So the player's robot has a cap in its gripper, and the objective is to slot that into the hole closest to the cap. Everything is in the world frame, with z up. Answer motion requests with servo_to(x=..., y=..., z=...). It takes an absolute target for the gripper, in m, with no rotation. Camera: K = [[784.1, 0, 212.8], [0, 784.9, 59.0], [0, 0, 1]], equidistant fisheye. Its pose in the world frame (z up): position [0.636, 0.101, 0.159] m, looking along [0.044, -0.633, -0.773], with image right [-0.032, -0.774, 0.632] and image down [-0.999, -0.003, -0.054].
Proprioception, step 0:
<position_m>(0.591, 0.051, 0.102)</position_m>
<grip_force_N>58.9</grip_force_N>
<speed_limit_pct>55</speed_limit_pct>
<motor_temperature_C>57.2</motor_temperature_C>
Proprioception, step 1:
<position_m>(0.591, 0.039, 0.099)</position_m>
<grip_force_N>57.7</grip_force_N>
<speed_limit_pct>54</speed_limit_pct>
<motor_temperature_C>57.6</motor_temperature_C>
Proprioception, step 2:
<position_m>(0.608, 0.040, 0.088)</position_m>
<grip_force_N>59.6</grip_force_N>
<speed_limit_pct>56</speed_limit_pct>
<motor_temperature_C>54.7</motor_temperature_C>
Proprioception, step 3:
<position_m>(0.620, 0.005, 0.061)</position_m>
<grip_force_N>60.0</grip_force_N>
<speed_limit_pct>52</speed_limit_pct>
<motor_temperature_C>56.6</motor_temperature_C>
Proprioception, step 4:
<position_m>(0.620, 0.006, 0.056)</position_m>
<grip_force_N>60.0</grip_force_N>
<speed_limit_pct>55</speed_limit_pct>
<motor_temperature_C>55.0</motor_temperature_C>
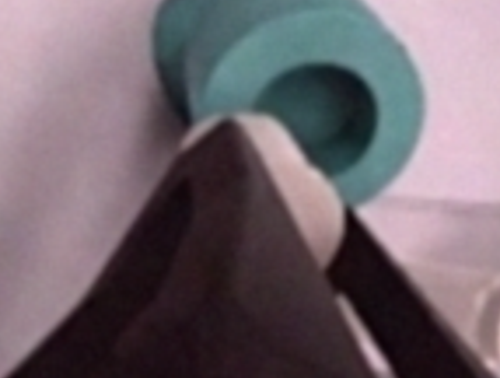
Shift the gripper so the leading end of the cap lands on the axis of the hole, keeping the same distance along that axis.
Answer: servo_to(x=0.626, y=-0.005, z=0.067)
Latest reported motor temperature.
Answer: 55.0 C
